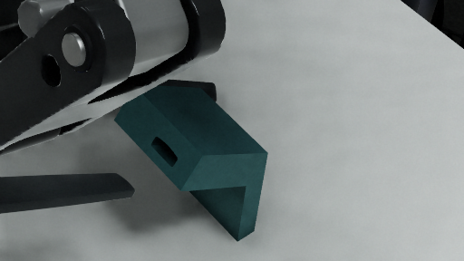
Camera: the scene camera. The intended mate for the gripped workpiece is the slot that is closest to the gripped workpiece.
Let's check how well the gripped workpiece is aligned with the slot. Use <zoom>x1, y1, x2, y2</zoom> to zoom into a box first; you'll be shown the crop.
<zoom>0, 51, 210, 261</zoom>
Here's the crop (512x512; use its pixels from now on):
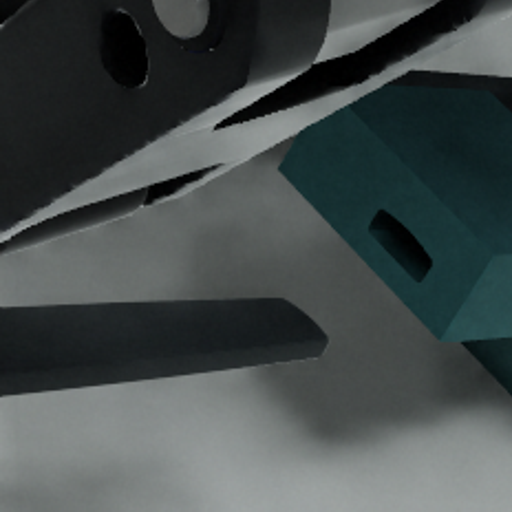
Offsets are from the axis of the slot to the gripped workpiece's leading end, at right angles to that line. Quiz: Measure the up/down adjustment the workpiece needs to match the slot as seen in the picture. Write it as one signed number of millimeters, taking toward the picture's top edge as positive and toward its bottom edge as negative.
+9.9 mm
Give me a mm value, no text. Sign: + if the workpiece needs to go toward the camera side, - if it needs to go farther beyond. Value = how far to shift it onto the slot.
-1.0
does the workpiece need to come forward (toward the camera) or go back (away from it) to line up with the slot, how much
back, 1.0 mm
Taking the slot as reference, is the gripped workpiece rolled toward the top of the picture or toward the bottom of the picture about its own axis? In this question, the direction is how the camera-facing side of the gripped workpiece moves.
up
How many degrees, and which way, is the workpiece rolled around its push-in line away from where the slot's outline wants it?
6.6° counterclockwise.
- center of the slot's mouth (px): (400, 244)
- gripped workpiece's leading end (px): (307, 326)
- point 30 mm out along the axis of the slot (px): (242, 249)
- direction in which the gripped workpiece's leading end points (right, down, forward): [0.59, 0.00, 0.81]
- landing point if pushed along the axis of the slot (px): (410, 318)
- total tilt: 0.3°
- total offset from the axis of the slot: 0.99 cm
